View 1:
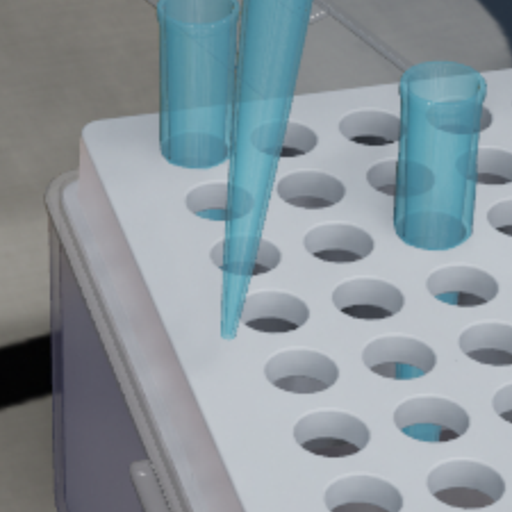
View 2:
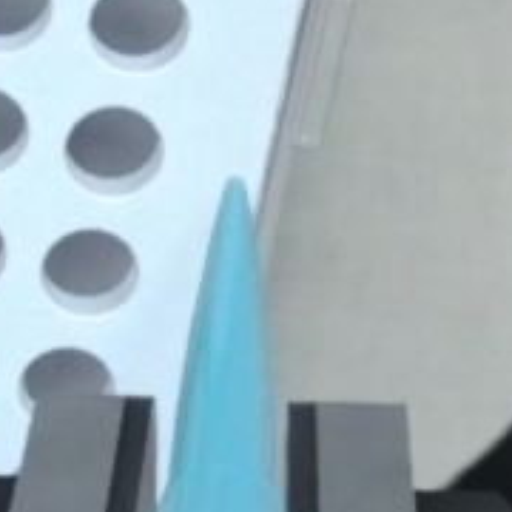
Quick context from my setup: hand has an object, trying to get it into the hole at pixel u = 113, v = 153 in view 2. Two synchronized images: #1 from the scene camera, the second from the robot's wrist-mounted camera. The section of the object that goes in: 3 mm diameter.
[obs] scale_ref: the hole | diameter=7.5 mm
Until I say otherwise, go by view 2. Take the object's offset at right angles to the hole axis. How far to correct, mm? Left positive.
9 mm

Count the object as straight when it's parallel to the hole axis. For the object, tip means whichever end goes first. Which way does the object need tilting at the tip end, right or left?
Left
